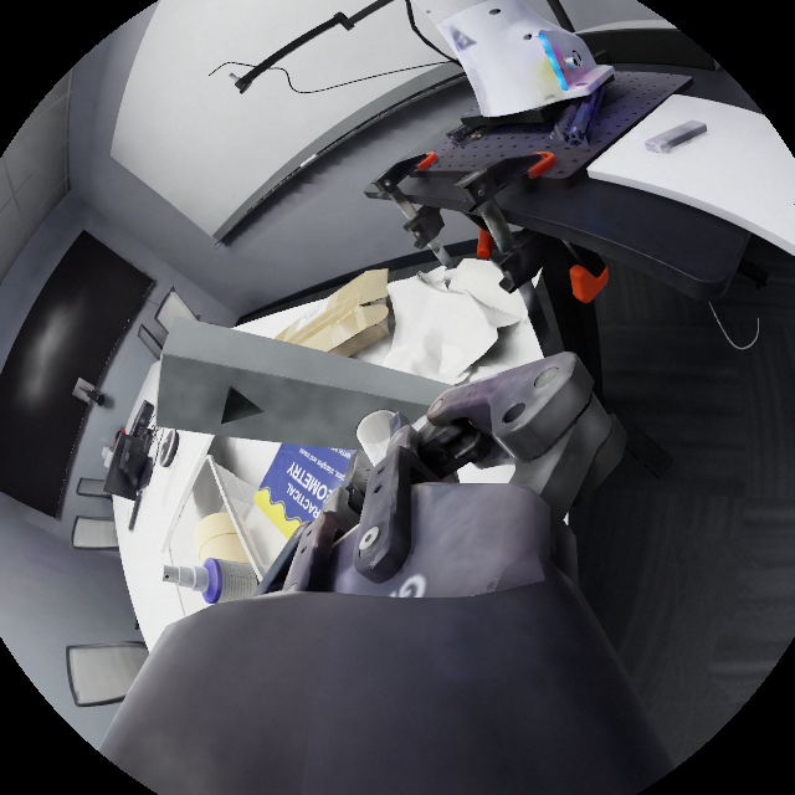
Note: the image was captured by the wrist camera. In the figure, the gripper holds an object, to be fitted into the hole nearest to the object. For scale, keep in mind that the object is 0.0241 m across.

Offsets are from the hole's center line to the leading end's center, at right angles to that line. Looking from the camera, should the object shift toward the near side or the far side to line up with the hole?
Far side
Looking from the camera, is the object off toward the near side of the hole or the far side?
Near side
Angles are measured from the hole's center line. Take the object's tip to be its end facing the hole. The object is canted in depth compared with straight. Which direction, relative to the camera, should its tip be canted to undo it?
Toward the camera
